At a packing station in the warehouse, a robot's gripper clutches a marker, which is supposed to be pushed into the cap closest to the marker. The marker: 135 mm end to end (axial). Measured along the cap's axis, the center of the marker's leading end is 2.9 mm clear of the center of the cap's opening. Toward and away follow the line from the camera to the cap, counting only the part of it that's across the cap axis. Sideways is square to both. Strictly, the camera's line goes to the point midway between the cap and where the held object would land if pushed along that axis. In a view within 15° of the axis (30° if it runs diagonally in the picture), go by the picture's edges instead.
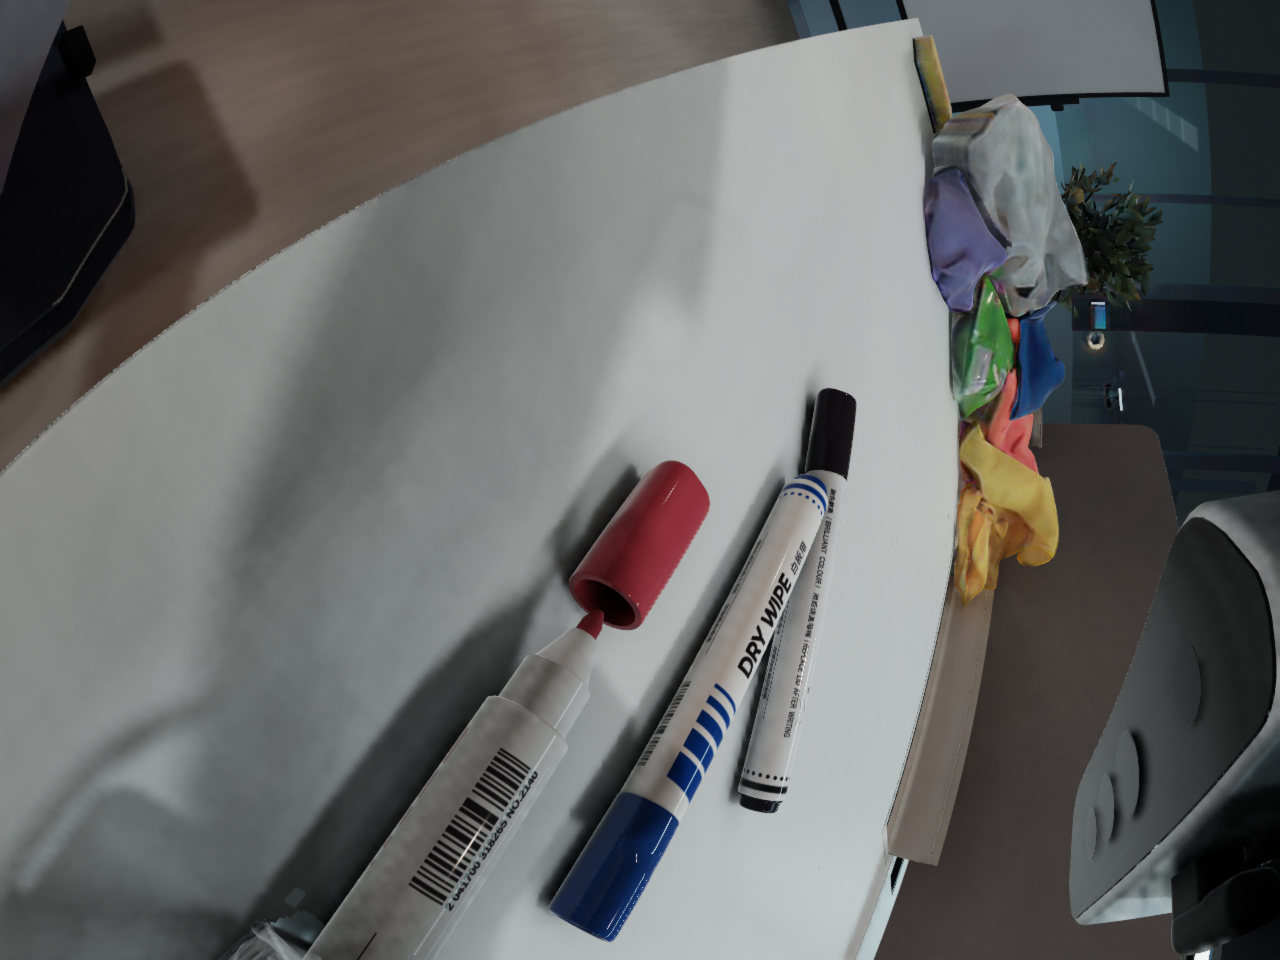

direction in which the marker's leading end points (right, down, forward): [0.45, -0.64, 0.62]
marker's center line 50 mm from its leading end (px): (432, 864)
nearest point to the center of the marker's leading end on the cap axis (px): (596, 615)
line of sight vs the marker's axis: 63.5 degrees
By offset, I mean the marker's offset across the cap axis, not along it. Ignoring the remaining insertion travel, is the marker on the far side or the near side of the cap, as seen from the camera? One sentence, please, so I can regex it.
It is on the near side.
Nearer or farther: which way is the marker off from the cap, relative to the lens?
Nearer
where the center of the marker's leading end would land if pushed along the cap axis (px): (608, 598)
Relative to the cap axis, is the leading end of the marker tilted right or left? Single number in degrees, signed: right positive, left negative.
-0.8
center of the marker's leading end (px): (600, 610)
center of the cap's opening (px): (604, 603)
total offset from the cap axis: 2.5 mm
